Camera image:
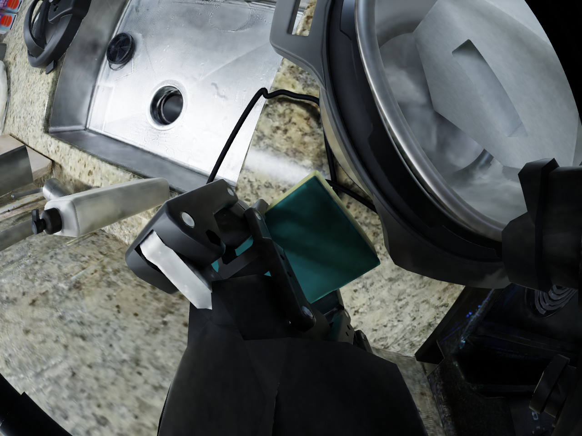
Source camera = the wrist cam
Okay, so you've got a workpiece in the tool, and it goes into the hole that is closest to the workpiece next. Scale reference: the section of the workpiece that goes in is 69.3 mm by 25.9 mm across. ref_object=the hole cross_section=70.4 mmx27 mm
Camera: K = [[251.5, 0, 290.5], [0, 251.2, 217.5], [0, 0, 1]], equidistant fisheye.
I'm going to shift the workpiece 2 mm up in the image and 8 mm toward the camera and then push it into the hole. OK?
Not yet. Tilt the workpiece's back end 4 degrees down in the image and 4 degrees toward the camera, pivoting on its leading end. Roll it 5 degrees counterclockwise, as seen from its back end. Then make that move, and guide it straight in.
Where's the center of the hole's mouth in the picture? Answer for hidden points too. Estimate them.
(491, 91)
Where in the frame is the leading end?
(350, 215)
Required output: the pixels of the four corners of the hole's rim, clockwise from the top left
(449, 52), (469, 38), (529, 137), (505, 137)
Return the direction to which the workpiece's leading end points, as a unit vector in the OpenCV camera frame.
[0.76, -0.56, -0.34]
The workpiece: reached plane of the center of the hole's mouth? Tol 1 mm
no
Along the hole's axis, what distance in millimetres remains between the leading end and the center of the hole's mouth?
126 mm
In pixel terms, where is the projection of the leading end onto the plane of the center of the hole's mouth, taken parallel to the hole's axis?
(488, 97)
